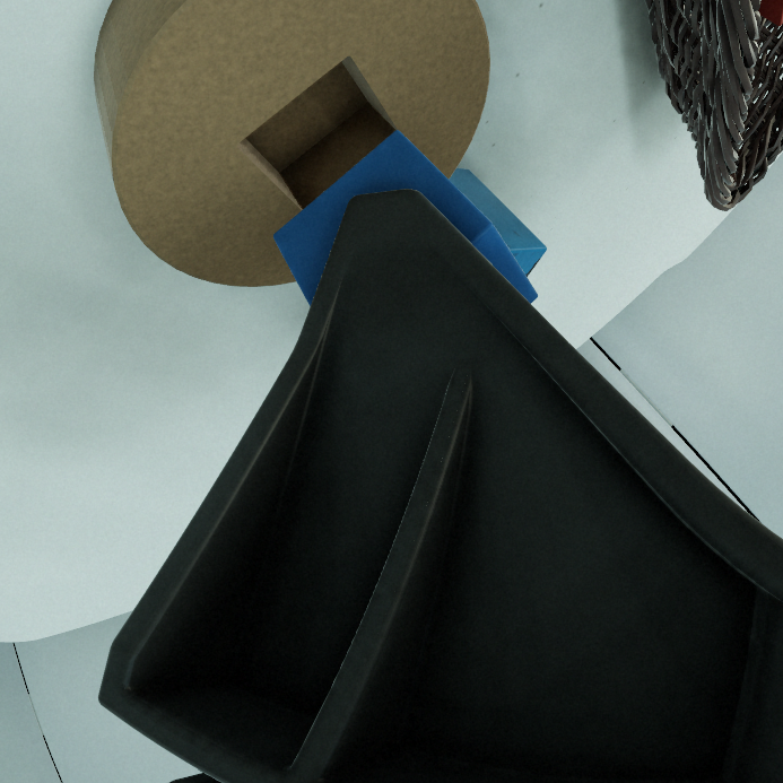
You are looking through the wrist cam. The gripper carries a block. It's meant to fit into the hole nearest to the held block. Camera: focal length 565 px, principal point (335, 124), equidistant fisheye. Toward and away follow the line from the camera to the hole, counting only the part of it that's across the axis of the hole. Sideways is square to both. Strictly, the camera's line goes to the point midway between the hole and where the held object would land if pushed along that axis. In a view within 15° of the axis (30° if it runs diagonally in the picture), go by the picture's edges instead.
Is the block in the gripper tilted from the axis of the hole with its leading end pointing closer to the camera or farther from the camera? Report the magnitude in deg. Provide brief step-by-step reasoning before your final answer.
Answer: If it were straight, the block would be seen about 53° from end-on
It's seen about 49° from end-on
Its rear end leans 53 - 49 = 4° closer to the camera, so its leading end points farther from the camera
Final answer: 4° farther
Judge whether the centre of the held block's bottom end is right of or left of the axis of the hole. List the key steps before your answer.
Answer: Leading end at (371, 221), hole at (325, 140)
Gap along the axis ≈ 26.5 mm
Pushed straight in, it lands at (314, 145)
Its miss has a component of 11.5 px left
Scale that way ≈ 4.42 px/mm
Offset = 11.5 / 4.42 = 2.6 mm
Final answer: left
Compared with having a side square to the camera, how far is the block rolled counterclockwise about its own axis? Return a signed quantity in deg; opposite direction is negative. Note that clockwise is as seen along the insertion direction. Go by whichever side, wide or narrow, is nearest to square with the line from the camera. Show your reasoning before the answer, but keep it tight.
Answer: Across its leading end, its midline runs from (314, 269) to (429, 171)
Square to the camera, that would run from (311, 266) to (431, 175)
So it's rolled about 5° counterclockwise
Final answer: 5
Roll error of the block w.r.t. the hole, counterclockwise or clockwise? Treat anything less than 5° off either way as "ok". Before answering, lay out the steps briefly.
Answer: Across its leading end, its midline runs from (314, 269) to (429, 171)
Matched to the hole, that would run from (312, 267) to (430, 173)
So it's rolled about 2° counterclockwise
Final answer: ok
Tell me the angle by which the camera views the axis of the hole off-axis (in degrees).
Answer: 44
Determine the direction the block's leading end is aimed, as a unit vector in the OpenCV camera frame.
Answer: [-0.41, -0.47, 0.78]
